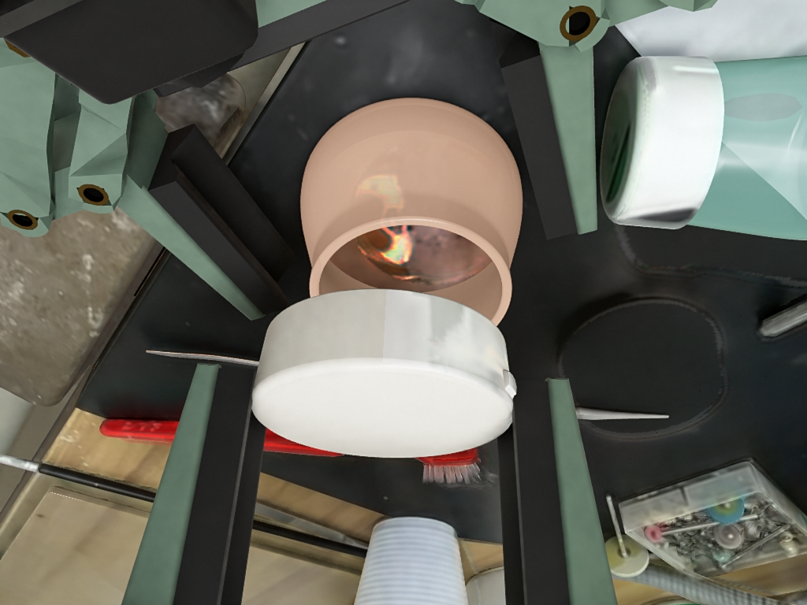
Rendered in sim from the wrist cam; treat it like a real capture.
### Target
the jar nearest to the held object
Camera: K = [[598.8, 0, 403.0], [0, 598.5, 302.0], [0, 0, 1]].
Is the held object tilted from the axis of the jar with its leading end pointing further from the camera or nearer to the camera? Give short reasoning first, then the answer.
Leading end at (386, 350)
10 mm back along its center line: (383, 389)
If it were straight, that would be at (384, 384)
The difference has a component of 6.0 px further from the camera
At about 2.6 px/mm, that's 6.0 / 2.6 = 2.3 mm
Its rear end leans asin(2.3 / 10) = 13° that way, so its leading end points nearer to the camera
So: nearer
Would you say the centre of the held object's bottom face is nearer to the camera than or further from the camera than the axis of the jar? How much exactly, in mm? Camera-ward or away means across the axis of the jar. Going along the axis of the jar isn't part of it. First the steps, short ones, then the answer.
Leading end at (386, 350), jar at (410, 297)
Gap along the axis ≈ 12.2 mm
Pushed straight on, it lands at (387, 312)
Its miss has a component of 15.3 px further from the camera
Scale that way ≈ 2.77 px/mm
Offset = 15.3 / 2.77 = 5.5 mm
So: 5.5 mm further
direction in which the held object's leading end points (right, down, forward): [0.03, -0.86, 0.51]
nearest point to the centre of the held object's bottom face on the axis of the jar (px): (409, 335)
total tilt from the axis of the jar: 13 degrees
